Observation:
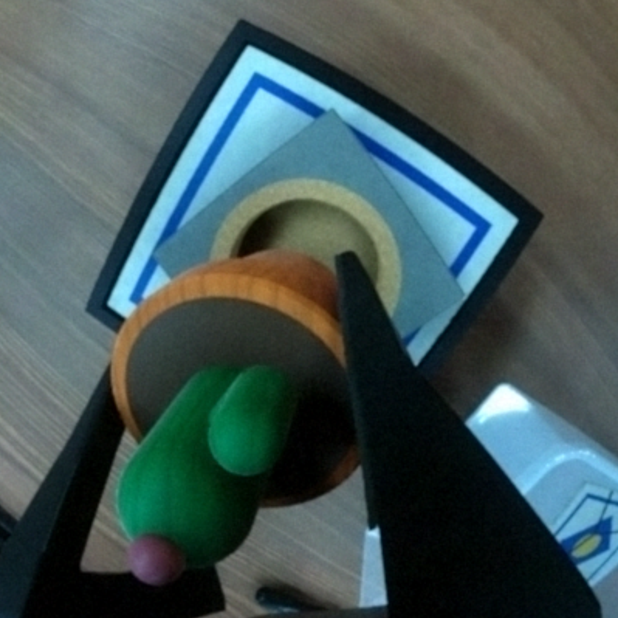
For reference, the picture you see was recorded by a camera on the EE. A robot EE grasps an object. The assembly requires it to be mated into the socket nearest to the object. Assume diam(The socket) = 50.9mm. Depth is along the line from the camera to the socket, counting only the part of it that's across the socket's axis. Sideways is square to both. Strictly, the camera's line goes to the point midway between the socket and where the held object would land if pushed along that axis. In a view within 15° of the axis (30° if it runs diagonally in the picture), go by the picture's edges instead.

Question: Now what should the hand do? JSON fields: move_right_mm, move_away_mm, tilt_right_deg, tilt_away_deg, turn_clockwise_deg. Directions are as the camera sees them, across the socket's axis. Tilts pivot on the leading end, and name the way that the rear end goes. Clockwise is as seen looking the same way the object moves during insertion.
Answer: {"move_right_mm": 1.4, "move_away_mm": -13.3, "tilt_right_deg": 1, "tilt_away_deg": -5, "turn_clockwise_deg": 0}
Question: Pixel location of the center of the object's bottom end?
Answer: (282, 316)
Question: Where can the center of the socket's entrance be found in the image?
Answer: (303, 277)
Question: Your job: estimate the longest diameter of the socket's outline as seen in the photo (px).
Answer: 155 px
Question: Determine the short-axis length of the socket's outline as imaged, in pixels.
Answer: 151 px
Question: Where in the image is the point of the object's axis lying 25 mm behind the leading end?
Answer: (265, 349)
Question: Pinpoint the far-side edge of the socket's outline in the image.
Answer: (274, 344)
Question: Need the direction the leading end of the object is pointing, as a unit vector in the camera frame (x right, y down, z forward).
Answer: [0.20, -0.31, 0.93]
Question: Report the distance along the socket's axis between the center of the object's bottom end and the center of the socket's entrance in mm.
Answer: Can't tell exactly when looking along the axis: about 0 to 15 mm. A look from the side would help.
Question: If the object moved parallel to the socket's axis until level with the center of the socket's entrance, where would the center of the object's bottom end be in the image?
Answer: (284, 311)
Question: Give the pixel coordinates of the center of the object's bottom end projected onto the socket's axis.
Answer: (302, 280)
